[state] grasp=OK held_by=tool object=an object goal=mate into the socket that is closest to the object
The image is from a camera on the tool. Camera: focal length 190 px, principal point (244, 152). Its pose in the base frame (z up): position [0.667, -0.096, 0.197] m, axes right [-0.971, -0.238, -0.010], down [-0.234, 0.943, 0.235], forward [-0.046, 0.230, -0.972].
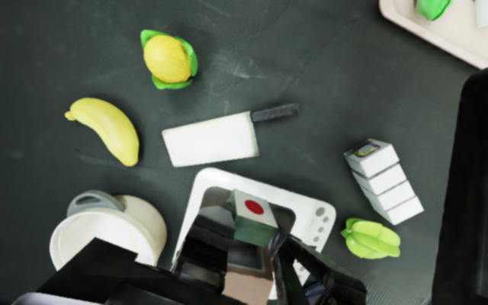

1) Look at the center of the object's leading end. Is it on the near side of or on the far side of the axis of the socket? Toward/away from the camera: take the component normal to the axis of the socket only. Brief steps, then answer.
Leading end at (243, 226), socket at (241, 249)
Gap along the axis ≈ 30.6 mm
Pushed straight in, it lands at (235, 254)
Its miss has a component of 7.0 px to the near side
Scale that way ≈ 0.77 px/mm
Offset = 7.0 / 0.77 = 9.1 mm
Answer: near side
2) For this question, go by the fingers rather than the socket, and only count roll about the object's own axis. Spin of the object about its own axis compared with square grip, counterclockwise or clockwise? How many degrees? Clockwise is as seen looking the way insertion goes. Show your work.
Across its leading end, its midline runs from (223, 220) to (261, 231)
Square in the fingers, that would run from (223, 217) to (261, 234)
So it's rolled about 9° counterclockwise
Answer: counterclockwise, 9 deg
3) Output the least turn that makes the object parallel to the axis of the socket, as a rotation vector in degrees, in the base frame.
[3, 0, 13]
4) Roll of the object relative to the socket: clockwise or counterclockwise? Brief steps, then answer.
Across its leading end, its midline runs from (223, 220) to (261, 231)
Matched to the socket, that would run from (223, 217) to (261, 234)
So it's rolled about 9° counterclockwise
Answer: counterclockwise
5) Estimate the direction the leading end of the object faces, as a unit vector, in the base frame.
[0.22, 0.97, -0.05]
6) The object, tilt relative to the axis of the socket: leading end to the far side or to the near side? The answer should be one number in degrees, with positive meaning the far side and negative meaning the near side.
1
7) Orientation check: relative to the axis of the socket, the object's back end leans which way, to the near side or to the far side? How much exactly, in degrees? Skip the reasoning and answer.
near side, 1 deg
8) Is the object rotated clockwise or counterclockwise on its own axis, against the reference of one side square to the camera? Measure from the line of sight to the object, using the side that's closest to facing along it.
counterclockwise
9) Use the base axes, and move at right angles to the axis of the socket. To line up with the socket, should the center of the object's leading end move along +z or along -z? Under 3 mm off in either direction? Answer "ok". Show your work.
Move right ≈ 4.5 mm, along [-0.99, 0.00, 0.16]
Move to the far side ≈ 9.1 mm, along [-0.16, 0.00, -0.99]
z: 4.5 × 0.16 + 9.1 × -0.99 = -8.3 mm
Answer: -z
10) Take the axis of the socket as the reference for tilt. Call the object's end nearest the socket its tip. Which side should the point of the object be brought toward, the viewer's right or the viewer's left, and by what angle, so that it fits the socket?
The viewer's right, 13°
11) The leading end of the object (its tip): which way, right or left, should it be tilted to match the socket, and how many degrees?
Right, 13°
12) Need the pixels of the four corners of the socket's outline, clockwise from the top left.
(224, 232), (259, 239), (262, 270), (219, 261)
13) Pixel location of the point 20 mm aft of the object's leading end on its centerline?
(253, 208)
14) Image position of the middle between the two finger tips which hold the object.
(249, 215)
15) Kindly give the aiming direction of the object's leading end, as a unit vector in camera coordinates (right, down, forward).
[-0.44, 0.86, 0.26]
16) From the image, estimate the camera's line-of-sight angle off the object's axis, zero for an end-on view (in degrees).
56 deg
